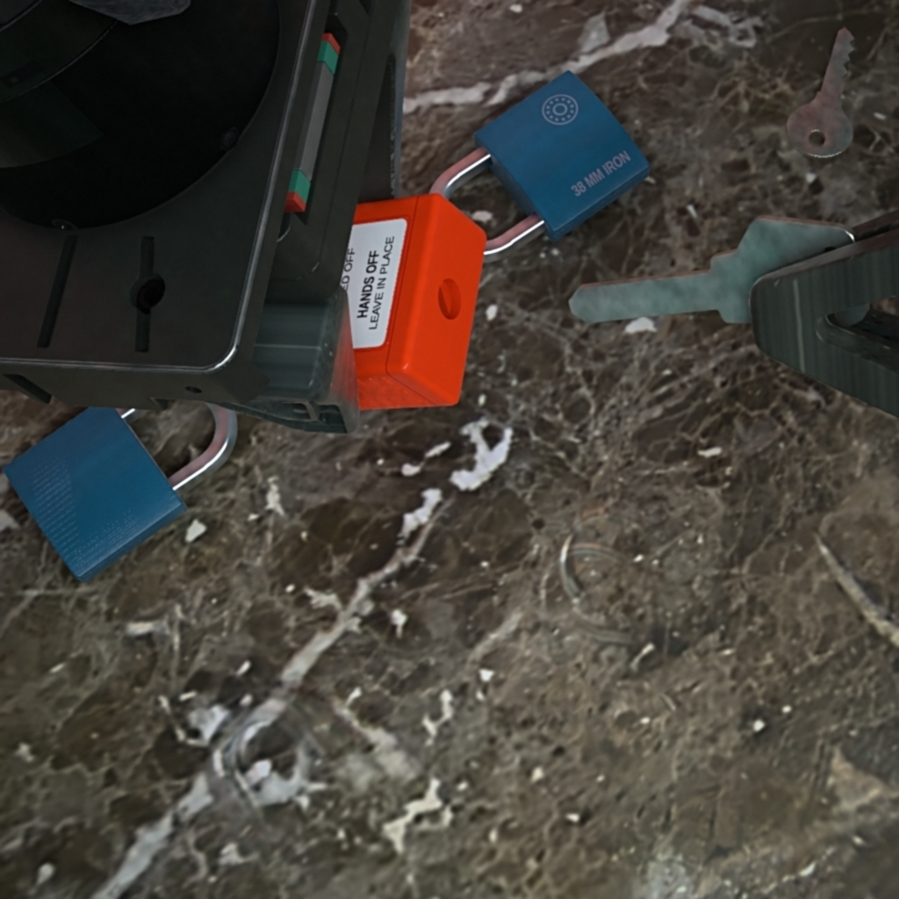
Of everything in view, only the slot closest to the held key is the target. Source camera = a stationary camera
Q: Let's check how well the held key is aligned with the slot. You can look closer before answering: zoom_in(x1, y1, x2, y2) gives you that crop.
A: zoom_in(310, 110, 760, 560)
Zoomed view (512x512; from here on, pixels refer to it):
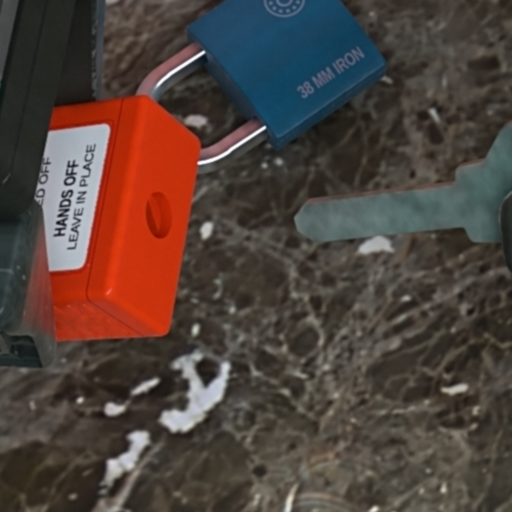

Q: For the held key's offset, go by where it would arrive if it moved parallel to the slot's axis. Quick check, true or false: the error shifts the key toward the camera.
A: True

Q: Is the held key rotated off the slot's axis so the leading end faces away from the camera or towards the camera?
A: Towards

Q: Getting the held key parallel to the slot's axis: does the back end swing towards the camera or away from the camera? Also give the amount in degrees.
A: Towards, 3.1°

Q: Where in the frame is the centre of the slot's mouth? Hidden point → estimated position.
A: x=158, y=215

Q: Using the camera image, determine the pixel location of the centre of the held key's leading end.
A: x=297, y=222

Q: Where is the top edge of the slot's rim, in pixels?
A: x=156, y=191

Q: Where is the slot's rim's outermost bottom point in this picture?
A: x=161, y=238

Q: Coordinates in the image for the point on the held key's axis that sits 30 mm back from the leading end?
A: x=467, y=202

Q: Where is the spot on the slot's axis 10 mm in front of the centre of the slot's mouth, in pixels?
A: x=206, y=210

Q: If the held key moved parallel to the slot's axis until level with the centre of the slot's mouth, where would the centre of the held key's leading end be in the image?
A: x=155, y=235

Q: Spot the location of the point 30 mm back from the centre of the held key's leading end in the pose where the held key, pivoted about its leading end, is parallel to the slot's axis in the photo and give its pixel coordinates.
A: x=464, y=207
